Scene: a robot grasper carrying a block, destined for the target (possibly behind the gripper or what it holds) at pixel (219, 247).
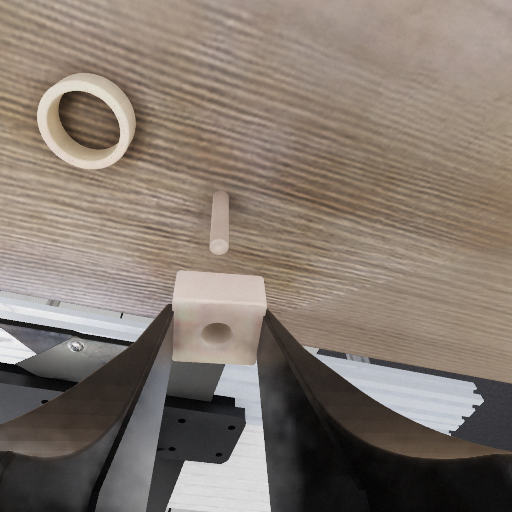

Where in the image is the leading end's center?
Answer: (217, 304)

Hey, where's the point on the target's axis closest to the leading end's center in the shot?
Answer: (216, 312)

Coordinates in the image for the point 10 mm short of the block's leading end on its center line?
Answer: (217, 323)

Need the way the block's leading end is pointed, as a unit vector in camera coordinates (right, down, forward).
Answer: [-0.06, -0.56, 0.83]

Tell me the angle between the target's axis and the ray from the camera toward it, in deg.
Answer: 34

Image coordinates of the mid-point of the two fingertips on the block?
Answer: (214, 313)

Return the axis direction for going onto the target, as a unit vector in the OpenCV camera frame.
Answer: [-0.05, -0.57, 0.82]

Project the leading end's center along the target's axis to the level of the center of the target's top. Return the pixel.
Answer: (220, 240)

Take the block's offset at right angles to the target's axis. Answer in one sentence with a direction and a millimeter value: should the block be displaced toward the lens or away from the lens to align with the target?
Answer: It should be displaced 4 mm away from the lens.

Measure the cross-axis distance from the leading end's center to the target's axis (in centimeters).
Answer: 0.4
